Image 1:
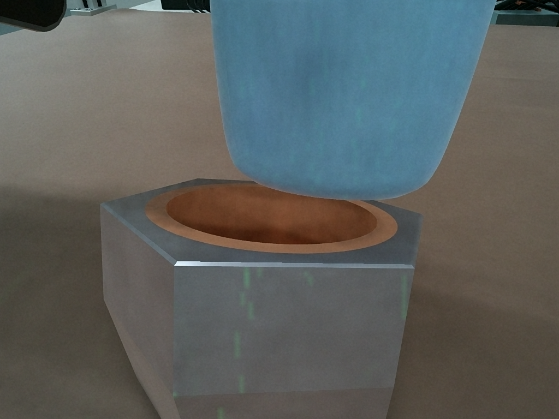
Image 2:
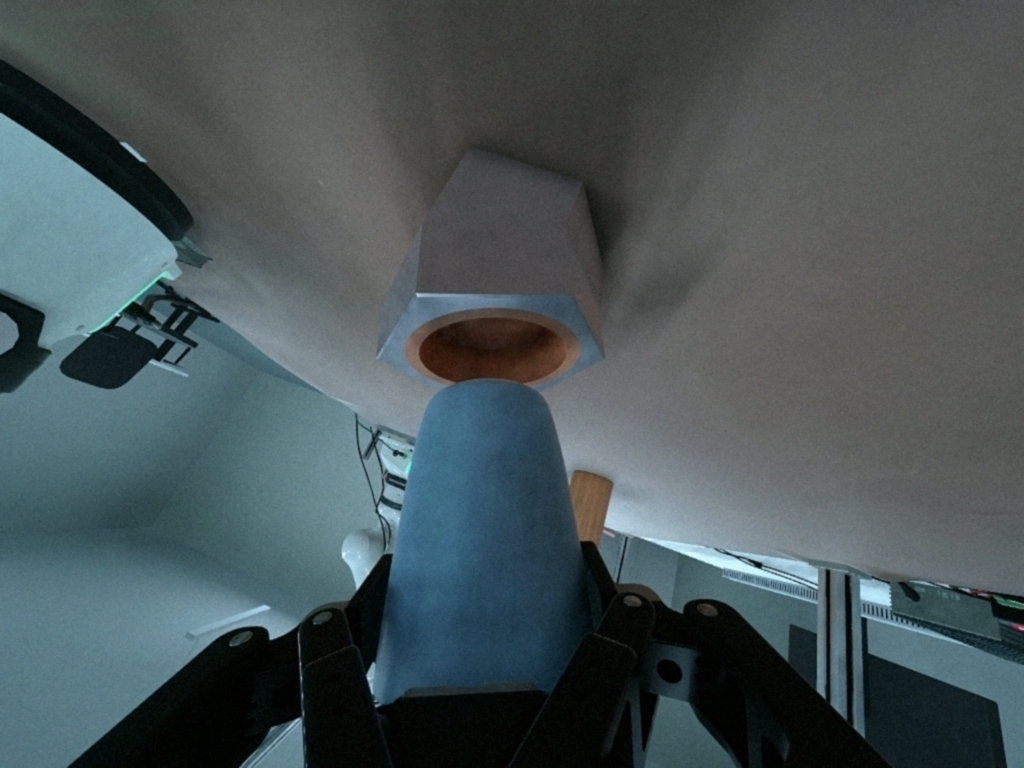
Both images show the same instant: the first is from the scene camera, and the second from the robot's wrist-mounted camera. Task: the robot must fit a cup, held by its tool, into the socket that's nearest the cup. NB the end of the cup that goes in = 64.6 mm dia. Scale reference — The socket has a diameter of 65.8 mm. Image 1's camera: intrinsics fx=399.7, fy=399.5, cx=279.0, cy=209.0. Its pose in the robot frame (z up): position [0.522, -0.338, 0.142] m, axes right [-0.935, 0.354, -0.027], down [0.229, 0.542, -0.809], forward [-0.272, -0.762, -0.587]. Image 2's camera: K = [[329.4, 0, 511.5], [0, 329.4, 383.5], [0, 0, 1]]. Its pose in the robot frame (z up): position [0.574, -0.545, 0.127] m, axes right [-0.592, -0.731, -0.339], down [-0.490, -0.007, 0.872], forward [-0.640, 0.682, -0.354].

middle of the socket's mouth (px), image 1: (272, 208)
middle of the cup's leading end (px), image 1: (327, 182)
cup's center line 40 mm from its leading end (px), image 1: (342, 34)
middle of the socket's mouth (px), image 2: (493, 359)
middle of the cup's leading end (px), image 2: (488, 396)
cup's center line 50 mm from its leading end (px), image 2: (488, 505)
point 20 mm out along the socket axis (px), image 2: (494, 400)
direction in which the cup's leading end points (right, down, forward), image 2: [-0.03, -0.92, 0.39]
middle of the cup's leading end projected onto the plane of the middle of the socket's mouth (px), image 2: (488, 375)
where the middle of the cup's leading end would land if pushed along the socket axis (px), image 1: (322, 219)

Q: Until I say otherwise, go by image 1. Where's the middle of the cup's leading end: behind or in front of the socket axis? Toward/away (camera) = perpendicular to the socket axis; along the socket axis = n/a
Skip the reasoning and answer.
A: in front

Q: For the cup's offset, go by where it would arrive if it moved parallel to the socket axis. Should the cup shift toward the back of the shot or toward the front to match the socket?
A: Toward the back

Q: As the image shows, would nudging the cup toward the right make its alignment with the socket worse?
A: Yes

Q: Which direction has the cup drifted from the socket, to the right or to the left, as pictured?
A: It has drifted to the right.

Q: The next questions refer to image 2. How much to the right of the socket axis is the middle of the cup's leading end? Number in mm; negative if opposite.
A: -2.9

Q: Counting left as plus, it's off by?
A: 2.9 mm
